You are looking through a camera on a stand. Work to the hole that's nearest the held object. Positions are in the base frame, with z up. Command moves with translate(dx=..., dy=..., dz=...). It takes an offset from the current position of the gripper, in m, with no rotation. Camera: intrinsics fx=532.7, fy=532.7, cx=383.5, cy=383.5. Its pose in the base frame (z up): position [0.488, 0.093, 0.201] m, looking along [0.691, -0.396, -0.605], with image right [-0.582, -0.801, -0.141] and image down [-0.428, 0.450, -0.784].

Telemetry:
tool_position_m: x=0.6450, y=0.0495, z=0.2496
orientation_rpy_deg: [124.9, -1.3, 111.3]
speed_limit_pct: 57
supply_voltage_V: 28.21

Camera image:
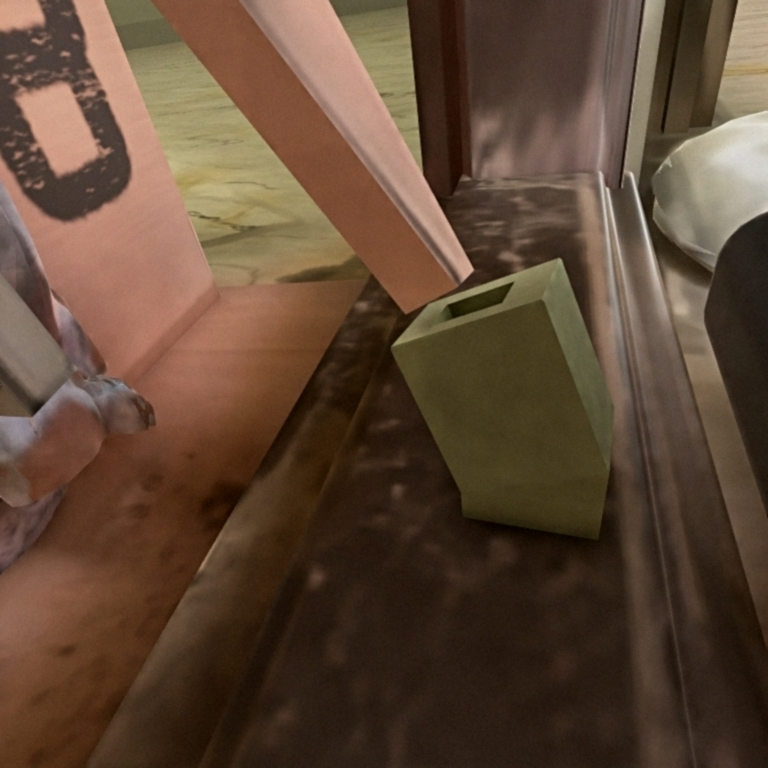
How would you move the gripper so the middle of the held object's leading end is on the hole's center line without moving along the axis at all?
translate(dx=-0.0032, dy=-0.0047, dz=0.0019)
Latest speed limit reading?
57%
